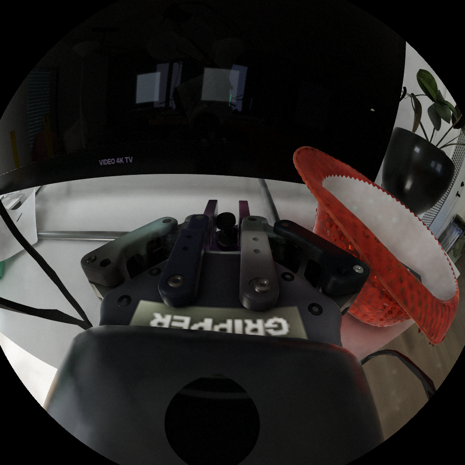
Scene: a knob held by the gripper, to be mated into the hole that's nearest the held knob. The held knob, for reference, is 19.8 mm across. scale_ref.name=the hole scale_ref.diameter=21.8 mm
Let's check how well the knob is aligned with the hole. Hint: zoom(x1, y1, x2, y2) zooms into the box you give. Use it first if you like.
zoom(180, 180, 280, 280)
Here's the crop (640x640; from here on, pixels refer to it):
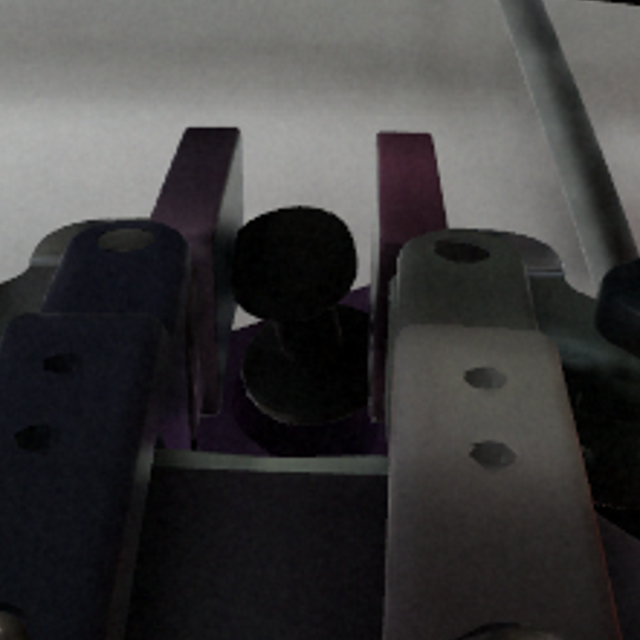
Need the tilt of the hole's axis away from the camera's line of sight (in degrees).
45.3
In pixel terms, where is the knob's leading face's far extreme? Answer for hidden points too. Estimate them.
(324,316)
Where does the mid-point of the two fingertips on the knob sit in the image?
(306,204)
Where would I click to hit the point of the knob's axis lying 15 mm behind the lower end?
(297,288)
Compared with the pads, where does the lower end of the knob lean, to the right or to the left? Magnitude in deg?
11.2° right
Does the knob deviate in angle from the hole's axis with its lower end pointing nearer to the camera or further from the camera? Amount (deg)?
5.6° further
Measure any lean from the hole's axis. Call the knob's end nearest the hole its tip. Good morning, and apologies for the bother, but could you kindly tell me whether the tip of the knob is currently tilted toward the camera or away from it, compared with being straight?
Away
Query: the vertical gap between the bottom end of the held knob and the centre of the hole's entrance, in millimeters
5
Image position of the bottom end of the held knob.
(319,370)
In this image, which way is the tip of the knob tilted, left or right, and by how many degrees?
Right, 15.7 degrees
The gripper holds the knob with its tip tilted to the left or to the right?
The tip is tilted to the right.
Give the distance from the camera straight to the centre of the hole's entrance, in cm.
15.2 cm
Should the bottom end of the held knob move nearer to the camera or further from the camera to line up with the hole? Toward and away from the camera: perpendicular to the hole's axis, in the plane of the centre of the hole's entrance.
Nearer
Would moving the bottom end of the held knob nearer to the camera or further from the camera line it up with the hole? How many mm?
2 mm nearer
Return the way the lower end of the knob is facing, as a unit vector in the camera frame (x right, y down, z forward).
[0.17, 0.69, 0.70]
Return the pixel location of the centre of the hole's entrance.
(312,403)
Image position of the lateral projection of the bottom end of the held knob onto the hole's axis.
(316,379)
